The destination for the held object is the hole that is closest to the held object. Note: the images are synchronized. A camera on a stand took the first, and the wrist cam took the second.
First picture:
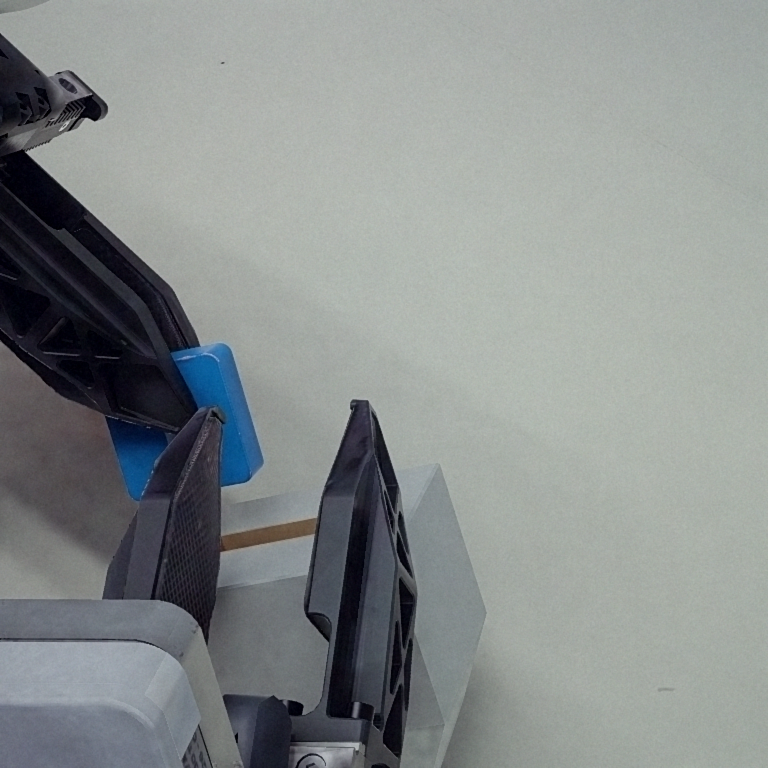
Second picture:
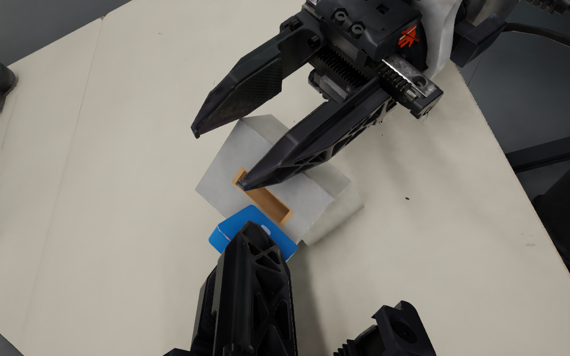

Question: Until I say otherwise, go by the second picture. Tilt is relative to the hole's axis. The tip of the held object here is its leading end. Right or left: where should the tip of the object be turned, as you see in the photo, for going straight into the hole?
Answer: left
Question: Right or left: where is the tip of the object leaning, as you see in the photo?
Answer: right
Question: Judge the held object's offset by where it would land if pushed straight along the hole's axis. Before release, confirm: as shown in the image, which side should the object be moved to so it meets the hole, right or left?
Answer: Left
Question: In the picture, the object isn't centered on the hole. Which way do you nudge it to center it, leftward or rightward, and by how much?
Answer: Leftward, 11.2 mm
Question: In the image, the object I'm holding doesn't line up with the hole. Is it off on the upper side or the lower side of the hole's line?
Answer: lower
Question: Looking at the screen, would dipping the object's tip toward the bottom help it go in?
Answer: Yes
